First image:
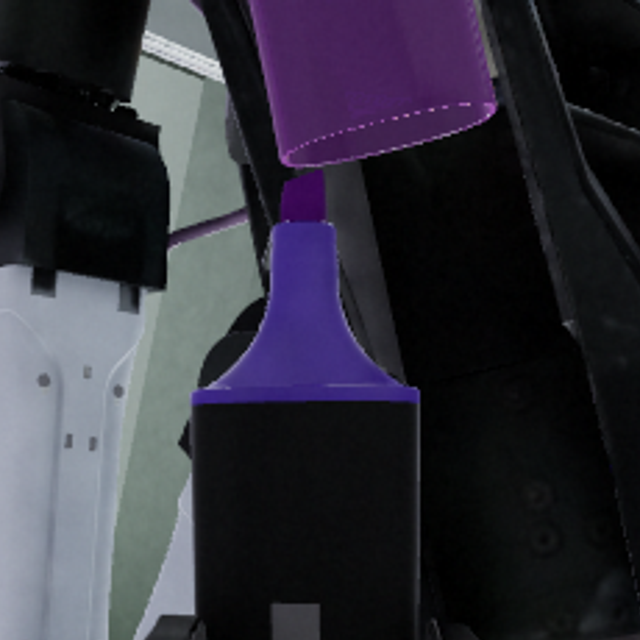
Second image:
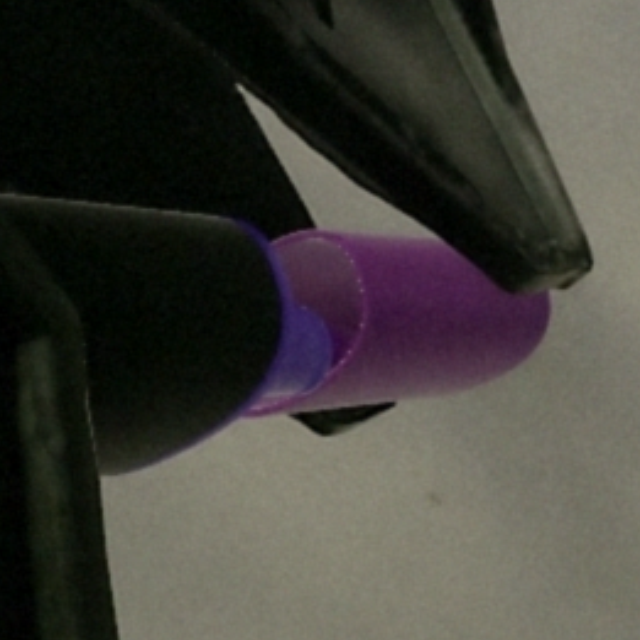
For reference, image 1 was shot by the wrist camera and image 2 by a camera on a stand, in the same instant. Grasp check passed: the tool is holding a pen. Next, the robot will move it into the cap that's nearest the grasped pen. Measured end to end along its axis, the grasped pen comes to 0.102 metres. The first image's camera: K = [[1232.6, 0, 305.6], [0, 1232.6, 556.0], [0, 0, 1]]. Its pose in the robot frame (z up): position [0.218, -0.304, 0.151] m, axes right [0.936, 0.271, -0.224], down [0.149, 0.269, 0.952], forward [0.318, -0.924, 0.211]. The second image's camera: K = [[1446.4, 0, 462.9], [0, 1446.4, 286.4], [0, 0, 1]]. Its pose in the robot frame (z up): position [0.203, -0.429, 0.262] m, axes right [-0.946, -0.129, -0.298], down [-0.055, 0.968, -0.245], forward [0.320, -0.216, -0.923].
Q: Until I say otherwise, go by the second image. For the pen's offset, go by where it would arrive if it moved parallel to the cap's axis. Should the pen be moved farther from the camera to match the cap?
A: Yes
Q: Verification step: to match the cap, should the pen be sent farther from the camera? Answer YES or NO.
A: YES
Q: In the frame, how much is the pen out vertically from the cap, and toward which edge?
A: 2.7 mm, toward the bottom edge
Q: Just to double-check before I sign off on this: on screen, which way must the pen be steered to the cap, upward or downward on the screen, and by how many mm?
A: Upward, 2.7 mm
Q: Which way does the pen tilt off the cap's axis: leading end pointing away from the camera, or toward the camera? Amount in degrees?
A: away, 11.9°
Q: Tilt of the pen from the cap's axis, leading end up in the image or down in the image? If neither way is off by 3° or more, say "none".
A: none
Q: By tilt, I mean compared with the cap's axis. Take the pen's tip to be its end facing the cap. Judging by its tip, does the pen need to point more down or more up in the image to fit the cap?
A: up
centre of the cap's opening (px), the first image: (388, 136)
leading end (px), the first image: (304, 170)
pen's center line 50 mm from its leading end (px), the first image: (306, 590)
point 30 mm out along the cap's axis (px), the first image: (438, 377)
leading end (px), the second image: (338, 351)
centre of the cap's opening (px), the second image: (274, 326)
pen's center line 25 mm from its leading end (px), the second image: (161, 350)
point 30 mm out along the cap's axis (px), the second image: (11, 333)
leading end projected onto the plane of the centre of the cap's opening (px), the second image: (360, 350)
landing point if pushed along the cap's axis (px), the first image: (299, 144)
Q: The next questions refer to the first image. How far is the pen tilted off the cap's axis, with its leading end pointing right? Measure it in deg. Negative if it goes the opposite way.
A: 11.9
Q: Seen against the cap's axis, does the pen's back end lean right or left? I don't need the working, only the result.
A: left
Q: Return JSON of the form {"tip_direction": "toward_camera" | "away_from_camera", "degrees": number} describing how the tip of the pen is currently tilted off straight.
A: {"tip_direction": "away_from_camera", "degrees": 1.8}
